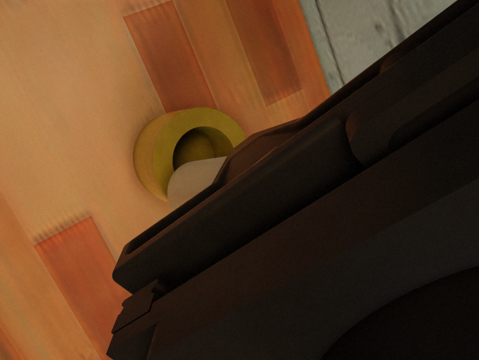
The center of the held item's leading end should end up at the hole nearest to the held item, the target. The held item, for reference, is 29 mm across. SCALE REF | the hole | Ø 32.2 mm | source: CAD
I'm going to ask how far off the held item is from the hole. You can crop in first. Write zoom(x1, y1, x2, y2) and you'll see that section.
zoom(70, 30, 310, 270)
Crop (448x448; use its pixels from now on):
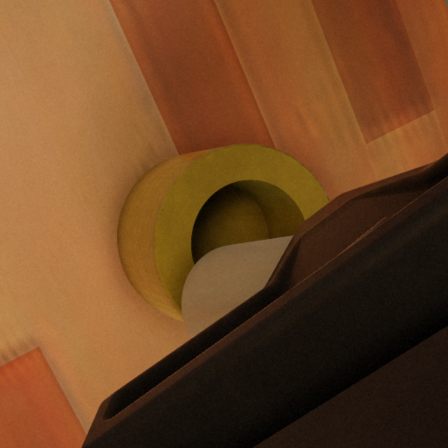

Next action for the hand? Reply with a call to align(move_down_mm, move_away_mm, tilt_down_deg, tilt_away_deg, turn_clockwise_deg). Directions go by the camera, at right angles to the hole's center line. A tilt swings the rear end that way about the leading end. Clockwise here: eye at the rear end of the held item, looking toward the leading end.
align(-15.6, 2.6, 7, -2, 0)
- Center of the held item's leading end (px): (236, 303)
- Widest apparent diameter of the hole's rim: 126 px
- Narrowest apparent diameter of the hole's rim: 116 px
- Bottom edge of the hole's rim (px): (239, 305)
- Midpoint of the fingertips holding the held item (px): (375, 262)
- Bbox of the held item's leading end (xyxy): [181, 245, 287, 361]
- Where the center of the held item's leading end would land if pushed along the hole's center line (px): (230, 301)
